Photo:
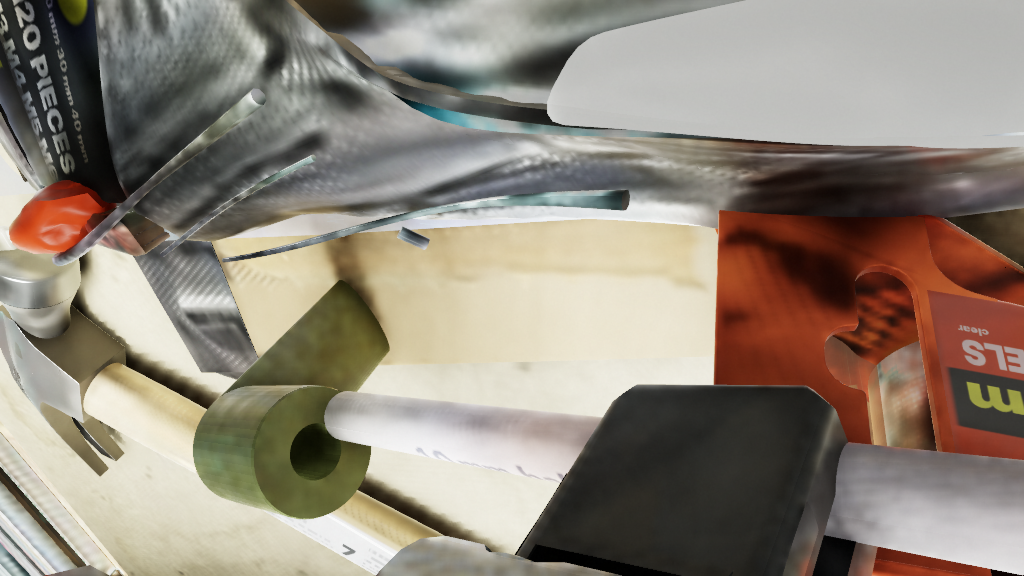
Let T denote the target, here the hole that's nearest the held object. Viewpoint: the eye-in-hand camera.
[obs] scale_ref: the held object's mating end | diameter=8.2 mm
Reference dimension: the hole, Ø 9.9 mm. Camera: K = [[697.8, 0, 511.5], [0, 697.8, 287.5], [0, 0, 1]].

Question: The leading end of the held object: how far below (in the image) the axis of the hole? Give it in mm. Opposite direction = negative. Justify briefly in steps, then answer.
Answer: Leading end at x=344, y=415, hole at x=316, y=451
Gap along the axis ≈ 7.6 mm
Pushed straight in, it lands at x=321, y=414
Its miss has a component of 37.9 px toward the top of the picture
Scale that way ≈ 5.83 px/mm
Offset = 37.9 / 5.83 = 6.5 mm
So: -6.5
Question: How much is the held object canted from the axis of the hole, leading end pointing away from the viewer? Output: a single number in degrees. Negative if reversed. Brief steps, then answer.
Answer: If it were straight, the held object would be seen about 31° from end-on
It's seen about 32° from end-on
Its rear end leans 32 - 31 = 1° away from the viewer, so its leading end points toward the viewer
So: -1
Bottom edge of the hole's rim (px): x=312, y=480
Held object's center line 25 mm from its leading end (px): x=436, y=428
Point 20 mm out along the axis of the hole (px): x=380, y=460
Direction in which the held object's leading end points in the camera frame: [-0.70, 0.05, 0.71]
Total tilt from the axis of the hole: 3°
